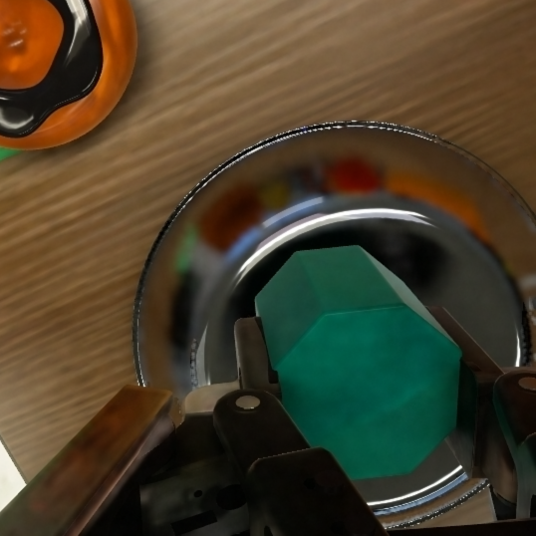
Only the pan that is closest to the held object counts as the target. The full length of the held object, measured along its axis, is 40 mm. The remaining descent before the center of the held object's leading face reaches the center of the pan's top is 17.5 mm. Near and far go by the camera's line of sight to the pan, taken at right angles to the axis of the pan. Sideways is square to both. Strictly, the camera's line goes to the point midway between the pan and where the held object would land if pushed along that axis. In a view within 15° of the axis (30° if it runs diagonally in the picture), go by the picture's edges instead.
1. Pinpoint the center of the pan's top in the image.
(359, 372)
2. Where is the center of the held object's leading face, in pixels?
(330, 318)
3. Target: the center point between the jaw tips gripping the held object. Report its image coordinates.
(339, 345)
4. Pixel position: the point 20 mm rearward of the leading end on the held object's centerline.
(347, 352)
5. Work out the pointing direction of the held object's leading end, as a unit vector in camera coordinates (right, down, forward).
[-0.03, -0.25, 0.97]
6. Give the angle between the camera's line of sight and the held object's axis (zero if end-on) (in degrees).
25
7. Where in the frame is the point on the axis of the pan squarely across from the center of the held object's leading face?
(371, 399)
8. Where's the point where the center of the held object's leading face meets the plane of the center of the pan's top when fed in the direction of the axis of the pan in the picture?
(322, 297)
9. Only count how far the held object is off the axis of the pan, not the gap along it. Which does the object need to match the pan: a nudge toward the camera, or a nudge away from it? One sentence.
It needs a nudge away from the camera.
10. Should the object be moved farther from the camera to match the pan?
Yes
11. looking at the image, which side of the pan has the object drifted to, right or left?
left
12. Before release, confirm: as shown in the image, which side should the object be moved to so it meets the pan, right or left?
Right
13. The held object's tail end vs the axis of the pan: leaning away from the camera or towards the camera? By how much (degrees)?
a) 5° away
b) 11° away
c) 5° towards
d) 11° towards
a
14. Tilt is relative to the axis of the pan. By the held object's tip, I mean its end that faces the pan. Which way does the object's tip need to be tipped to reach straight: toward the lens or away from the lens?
Away from the lens, by 5°.
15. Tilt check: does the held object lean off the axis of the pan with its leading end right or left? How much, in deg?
1° left
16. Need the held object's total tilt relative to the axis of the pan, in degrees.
5
